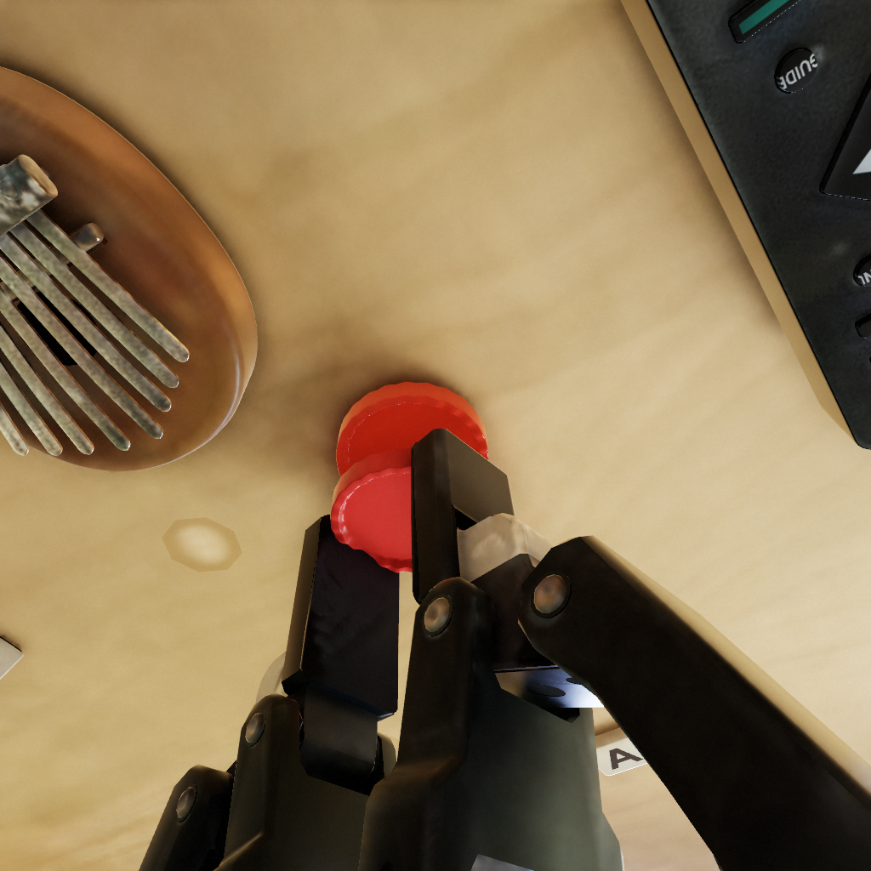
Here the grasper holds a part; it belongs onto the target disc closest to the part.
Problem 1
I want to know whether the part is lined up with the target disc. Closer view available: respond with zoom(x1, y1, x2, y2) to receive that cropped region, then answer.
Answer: zoom(280, 330, 580, 630)
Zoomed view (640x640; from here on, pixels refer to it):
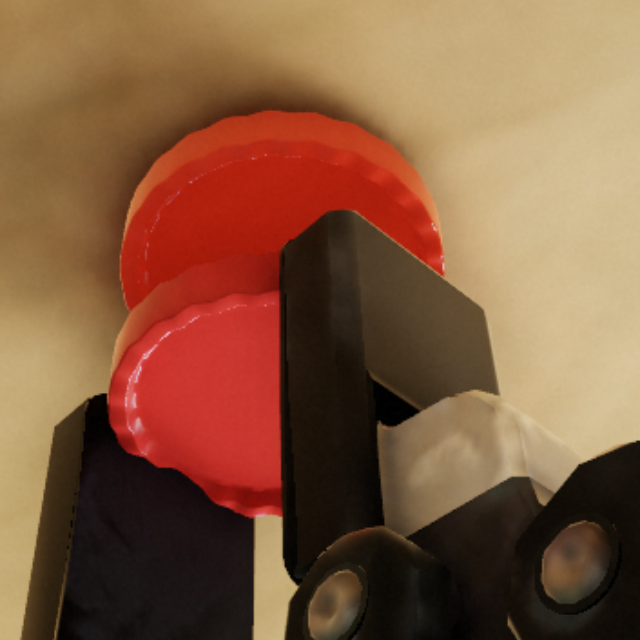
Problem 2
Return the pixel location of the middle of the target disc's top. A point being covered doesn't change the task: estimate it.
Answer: (282, 279)
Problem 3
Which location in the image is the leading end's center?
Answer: (275, 369)
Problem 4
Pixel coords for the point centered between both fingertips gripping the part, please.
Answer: (264, 360)
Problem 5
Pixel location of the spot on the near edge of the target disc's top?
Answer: (285, 140)
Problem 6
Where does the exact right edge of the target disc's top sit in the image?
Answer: (445, 282)
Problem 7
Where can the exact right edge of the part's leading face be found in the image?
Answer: (436, 371)
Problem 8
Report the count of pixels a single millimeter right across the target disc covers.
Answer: 10.2
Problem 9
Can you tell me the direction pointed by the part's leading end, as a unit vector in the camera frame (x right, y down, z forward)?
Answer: [-0.01, -0.65, 0.76]
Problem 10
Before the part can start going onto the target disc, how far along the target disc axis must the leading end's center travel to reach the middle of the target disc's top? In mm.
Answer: 4 mm
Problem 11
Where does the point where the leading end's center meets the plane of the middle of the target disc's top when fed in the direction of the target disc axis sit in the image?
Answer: (276, 342)
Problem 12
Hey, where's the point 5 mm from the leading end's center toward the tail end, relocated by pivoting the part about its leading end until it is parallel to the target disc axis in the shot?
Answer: (275, 403)
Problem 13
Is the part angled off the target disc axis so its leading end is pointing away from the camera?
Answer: No
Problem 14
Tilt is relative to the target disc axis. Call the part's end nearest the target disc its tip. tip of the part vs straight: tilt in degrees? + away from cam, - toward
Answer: -5°
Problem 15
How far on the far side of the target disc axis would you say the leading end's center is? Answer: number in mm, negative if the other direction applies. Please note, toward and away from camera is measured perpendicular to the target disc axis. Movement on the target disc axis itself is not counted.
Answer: 8
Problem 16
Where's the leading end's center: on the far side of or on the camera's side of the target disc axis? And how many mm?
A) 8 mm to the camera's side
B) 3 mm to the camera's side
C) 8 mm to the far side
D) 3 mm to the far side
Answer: C
